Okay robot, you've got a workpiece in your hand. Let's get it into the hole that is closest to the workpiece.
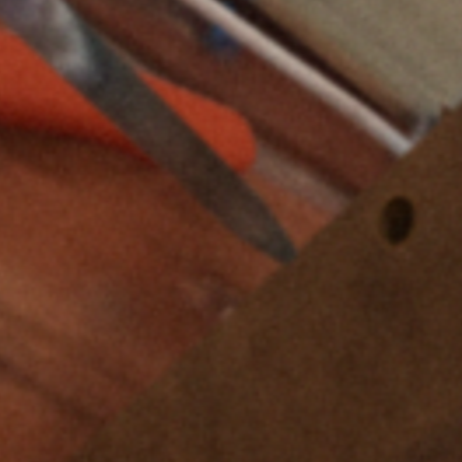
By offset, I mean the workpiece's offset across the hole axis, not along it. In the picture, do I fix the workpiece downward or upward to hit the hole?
Fix it upward in the picture.

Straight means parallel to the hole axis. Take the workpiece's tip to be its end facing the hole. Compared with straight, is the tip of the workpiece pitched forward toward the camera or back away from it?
The tip is pitched back away from the camera.

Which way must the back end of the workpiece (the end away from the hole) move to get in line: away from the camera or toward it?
Away from the camera

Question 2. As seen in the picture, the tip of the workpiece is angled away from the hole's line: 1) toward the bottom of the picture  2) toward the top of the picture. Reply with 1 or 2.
1

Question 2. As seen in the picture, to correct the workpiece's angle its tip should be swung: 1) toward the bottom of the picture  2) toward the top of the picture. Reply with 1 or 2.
2

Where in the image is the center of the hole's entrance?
[396, 220]

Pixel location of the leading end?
[285, 252]

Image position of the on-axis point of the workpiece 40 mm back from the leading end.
[103, 81]

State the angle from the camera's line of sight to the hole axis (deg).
43 degrees

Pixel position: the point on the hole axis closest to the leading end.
[298, 190]

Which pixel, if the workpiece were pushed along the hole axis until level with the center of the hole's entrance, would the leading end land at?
[384, 278]
